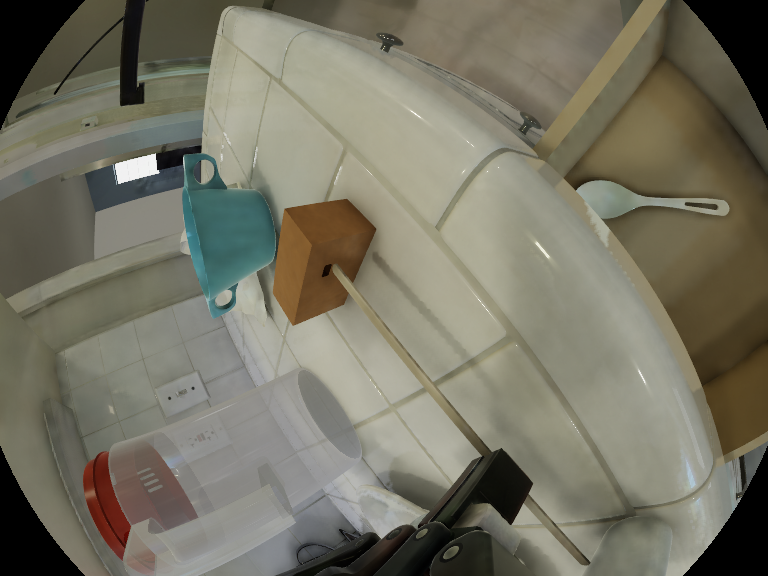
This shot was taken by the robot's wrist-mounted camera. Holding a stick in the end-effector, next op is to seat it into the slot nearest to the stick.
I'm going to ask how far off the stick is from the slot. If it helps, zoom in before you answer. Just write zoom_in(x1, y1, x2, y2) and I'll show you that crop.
zoom_in(270, 230, 380, 340)
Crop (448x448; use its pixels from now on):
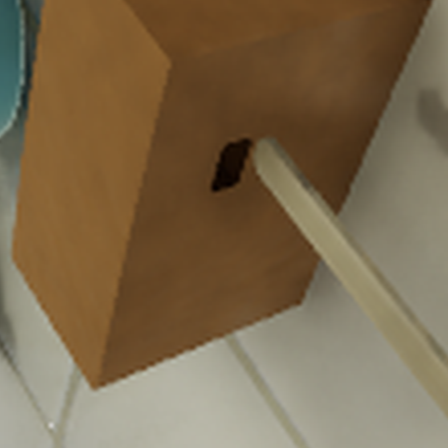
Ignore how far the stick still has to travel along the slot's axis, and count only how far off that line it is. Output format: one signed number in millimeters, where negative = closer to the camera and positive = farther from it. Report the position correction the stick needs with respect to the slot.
4.7
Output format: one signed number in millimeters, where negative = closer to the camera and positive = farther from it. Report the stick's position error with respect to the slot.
-4.7
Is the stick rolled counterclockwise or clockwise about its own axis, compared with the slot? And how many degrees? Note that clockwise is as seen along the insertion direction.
Hard to tell from this view: probably between 22 deg clockwise and 15 deg counterclockwise. A closer look or another angle would help.
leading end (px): (260, 147)
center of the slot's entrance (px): (230, 165)
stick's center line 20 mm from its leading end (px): (366, 284)
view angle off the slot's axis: 60 deg
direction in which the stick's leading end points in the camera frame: [-0.60, -0.71, 0.36]
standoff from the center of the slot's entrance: 0.0032 m
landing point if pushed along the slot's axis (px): (244, 127)
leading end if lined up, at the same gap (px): (246, 185)
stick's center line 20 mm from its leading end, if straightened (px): (368, 284)
